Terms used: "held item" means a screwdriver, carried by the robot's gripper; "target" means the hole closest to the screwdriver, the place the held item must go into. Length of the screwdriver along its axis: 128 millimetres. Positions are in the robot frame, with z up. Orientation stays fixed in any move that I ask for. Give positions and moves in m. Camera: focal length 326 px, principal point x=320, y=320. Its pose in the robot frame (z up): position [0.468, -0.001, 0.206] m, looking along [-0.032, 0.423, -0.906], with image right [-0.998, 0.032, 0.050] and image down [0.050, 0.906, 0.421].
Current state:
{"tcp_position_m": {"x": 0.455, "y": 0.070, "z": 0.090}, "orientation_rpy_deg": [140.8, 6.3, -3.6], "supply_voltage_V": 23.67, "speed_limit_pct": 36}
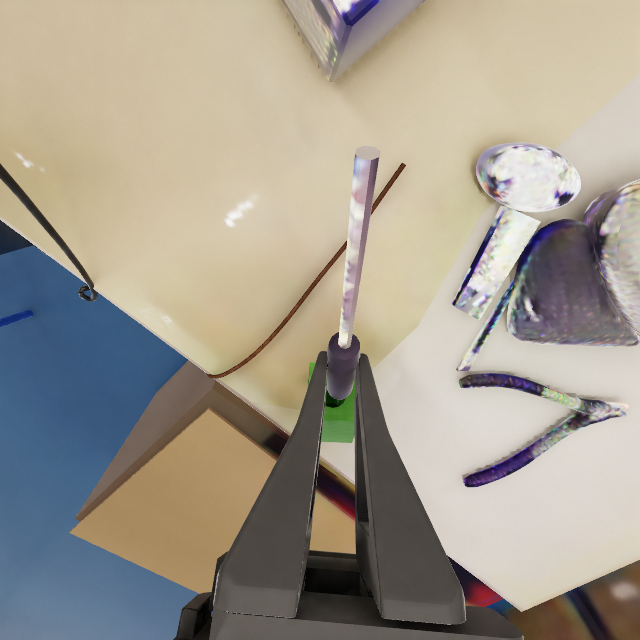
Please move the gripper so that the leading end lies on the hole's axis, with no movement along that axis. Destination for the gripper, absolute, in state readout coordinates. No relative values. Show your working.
Now at {"x": 0.455, "y": 0.070, "z": 0.090}
Move by {"x": 0.003, "y": 0.000, "z": 0.000}
x: 0.455 + 0.003 = 0.458
y: 0.070 + 0.000 = 0.070
z: 0.090 + 0.000 = 0.090
So: {"x": 0.458, "y": 0.070, "z": 0.090}
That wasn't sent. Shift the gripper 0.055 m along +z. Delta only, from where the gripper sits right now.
{"x": 0.000, "y": 0.000, "z": 0.055}
